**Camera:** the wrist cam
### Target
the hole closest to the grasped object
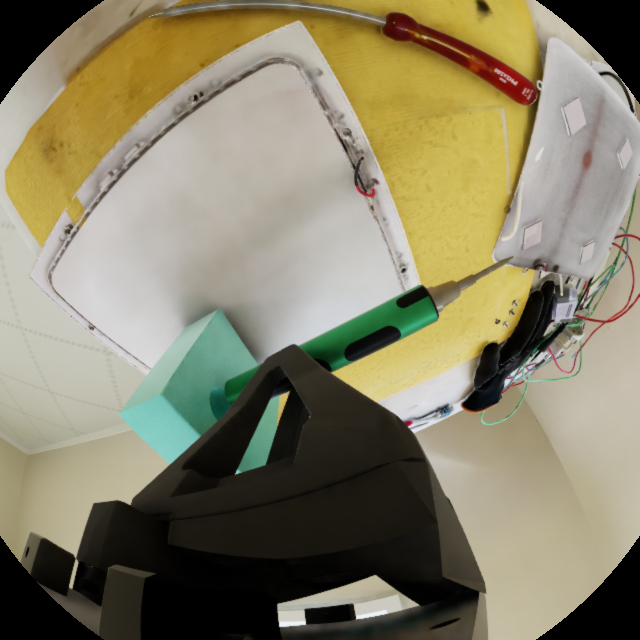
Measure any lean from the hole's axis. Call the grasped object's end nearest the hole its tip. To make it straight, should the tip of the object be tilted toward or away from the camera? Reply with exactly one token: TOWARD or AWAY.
TOWARD

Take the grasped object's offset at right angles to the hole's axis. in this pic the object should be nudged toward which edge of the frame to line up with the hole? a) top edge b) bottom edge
b

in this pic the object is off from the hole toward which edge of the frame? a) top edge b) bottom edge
a

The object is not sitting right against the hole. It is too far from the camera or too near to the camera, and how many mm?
Too far from the camera, by 6 mm.
